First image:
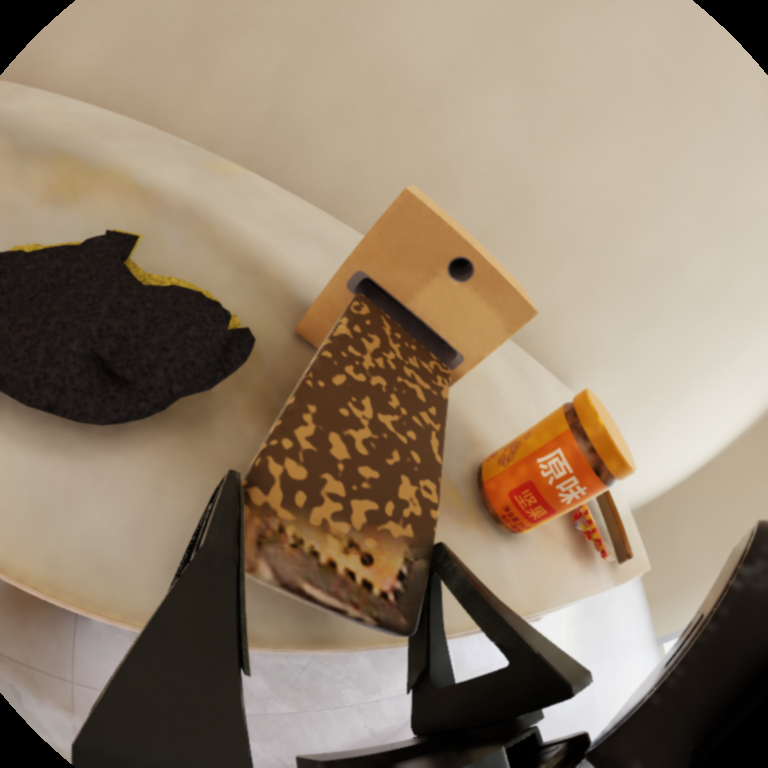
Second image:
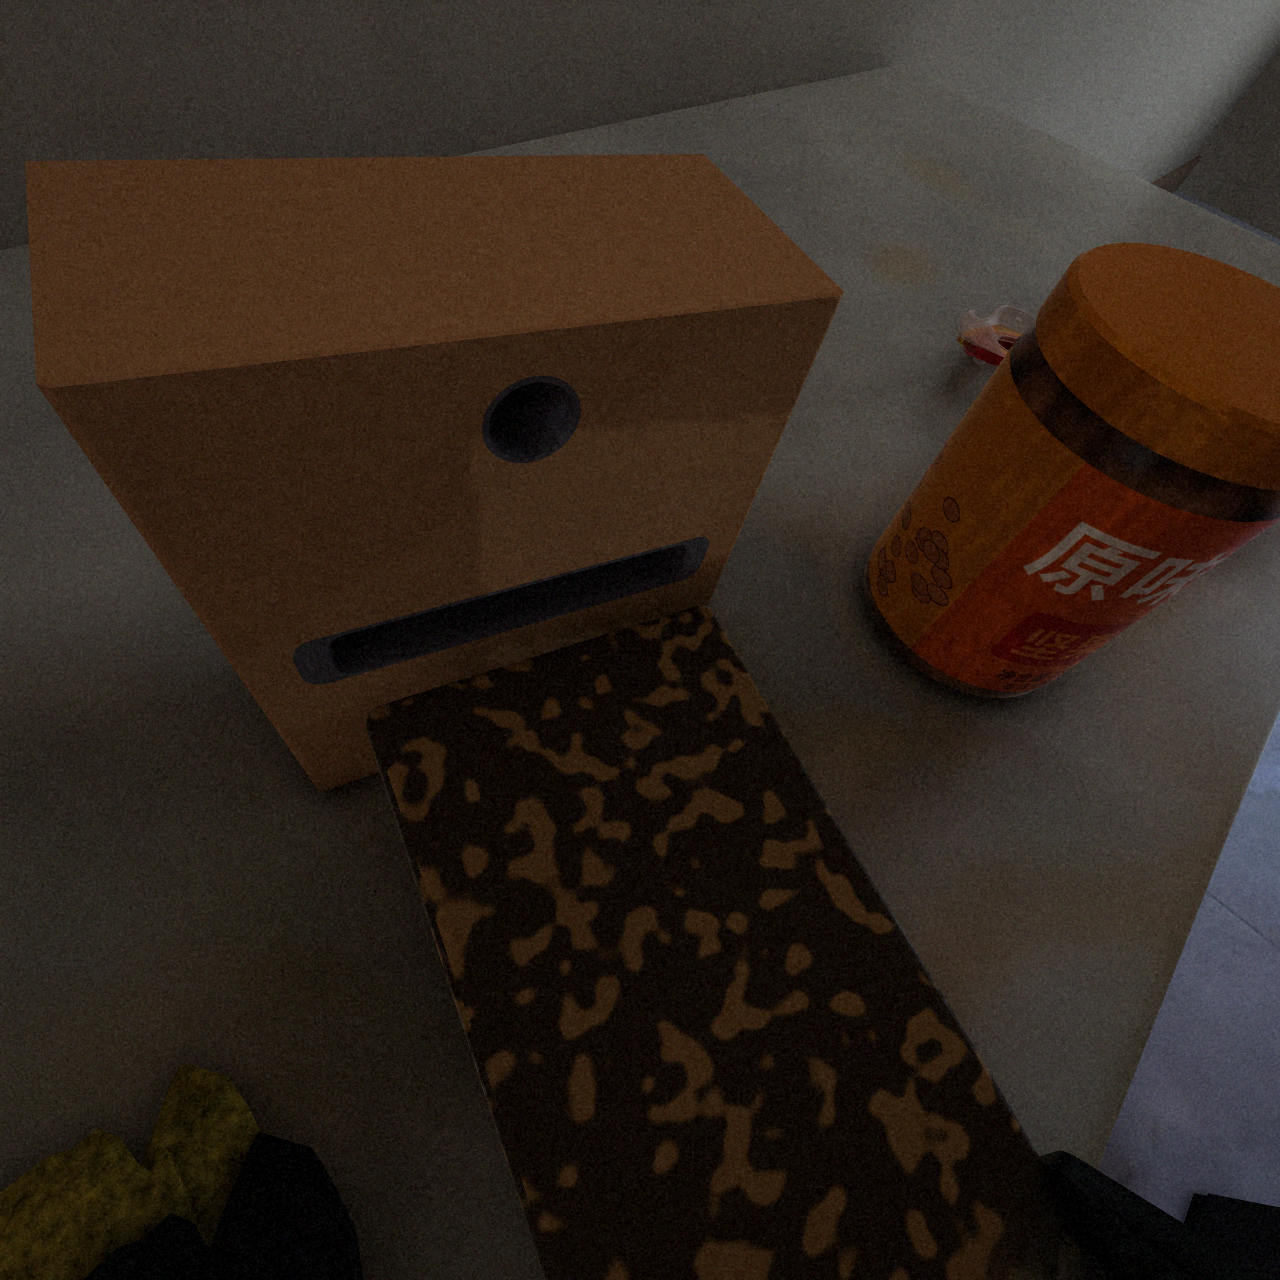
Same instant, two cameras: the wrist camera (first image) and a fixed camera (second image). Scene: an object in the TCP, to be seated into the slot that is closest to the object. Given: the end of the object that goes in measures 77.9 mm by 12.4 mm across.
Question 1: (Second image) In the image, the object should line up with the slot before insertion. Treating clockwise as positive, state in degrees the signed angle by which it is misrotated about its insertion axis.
+2.1°

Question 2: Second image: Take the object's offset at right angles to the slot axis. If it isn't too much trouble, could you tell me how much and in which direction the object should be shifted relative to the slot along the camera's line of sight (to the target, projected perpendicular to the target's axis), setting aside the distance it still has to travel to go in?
4.2 mm toward the camera

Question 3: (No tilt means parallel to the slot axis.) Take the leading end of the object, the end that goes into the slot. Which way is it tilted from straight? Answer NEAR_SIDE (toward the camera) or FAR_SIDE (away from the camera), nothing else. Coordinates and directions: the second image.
NEAR_SIDE

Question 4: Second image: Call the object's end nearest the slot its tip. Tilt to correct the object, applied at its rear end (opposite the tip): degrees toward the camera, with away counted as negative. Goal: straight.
4.5°
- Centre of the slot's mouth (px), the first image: (407, 322)
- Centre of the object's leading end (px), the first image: (403, 336)
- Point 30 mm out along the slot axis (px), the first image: (401, 345)
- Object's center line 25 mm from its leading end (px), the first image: (396, 360)
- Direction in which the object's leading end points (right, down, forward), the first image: [0.20, -0.63, 0.75]
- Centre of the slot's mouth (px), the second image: (525, 605)
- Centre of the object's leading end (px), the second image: (551, 657)
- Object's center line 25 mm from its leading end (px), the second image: (600, 761)
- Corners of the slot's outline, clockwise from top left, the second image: (322, 640), (690, 542), (677, 579), (339, 677)
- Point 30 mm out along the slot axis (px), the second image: (580, 722)
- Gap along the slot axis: 11.9 mm
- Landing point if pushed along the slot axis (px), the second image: (531, 614)
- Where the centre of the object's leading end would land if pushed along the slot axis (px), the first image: (405, 328)
